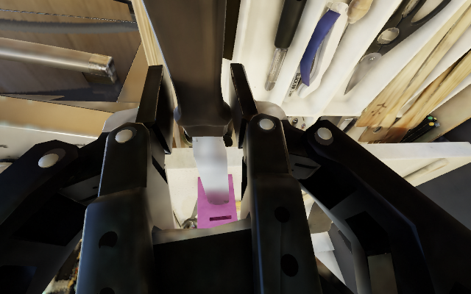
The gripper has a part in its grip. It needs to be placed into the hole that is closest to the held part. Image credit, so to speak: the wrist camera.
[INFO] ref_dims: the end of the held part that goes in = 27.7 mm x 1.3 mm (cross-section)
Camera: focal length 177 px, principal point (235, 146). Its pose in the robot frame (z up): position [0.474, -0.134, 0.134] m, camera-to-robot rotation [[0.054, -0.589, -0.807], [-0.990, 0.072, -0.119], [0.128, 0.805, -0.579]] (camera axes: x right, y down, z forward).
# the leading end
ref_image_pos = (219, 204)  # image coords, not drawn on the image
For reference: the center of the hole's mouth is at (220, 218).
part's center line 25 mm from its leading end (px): (218, 197)
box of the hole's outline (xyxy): [209, 215, 231, 221]
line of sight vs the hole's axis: 14 degrees
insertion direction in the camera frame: [-0.05, 0.59, 0.81]
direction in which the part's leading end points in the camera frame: [-0.03, 0.59, 0.81]
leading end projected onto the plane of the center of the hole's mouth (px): (219, 208)
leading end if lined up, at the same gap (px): (220, 214)

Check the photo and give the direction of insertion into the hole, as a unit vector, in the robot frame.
[-1.00, 0.00, 0.00]

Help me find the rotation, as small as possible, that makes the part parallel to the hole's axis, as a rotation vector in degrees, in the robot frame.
[0, 0, -1]

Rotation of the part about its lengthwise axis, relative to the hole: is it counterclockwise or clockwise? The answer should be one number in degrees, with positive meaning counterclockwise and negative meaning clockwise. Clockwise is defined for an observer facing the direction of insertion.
-4

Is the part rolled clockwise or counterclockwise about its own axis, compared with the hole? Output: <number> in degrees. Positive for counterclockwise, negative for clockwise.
-4

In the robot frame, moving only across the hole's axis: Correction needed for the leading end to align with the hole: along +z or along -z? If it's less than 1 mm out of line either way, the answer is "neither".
+z

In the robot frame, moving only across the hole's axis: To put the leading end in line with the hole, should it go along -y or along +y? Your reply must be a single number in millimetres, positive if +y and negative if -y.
-0.9

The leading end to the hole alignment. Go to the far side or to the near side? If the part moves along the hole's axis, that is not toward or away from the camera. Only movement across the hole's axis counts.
near side

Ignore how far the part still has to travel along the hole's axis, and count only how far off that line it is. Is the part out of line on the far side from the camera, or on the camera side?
On the far side from the camera, 13.0 mm.

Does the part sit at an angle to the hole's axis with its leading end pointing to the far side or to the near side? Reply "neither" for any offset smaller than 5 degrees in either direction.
neither

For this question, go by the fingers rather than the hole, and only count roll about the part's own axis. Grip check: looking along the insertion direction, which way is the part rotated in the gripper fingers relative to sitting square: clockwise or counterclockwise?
Clockwise

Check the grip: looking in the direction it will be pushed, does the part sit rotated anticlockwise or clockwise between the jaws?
It sits rotated clockwise between the jaws.
